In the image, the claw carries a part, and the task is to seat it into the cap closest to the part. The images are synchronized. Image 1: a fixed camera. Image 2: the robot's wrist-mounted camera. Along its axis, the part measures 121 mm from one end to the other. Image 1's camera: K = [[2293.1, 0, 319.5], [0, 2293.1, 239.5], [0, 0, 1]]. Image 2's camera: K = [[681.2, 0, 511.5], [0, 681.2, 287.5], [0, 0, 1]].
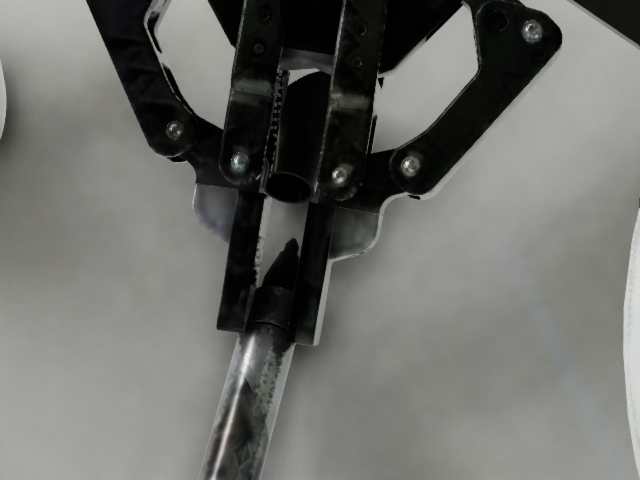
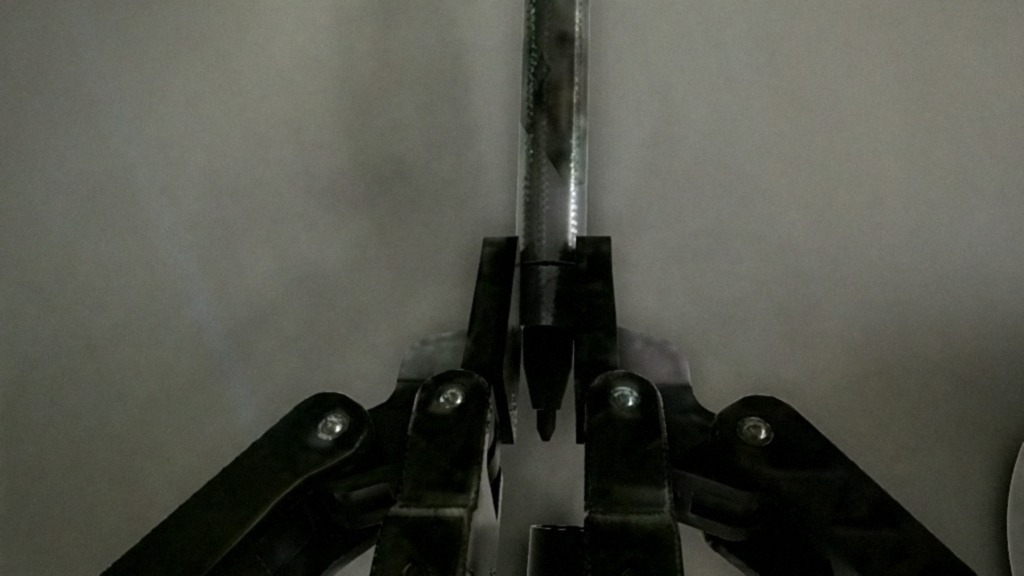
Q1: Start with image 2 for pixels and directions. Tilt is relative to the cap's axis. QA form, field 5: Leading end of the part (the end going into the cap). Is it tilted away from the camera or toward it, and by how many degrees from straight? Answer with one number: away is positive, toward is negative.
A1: 7.8°
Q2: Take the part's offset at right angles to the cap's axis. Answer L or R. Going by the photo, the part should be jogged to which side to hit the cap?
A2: R
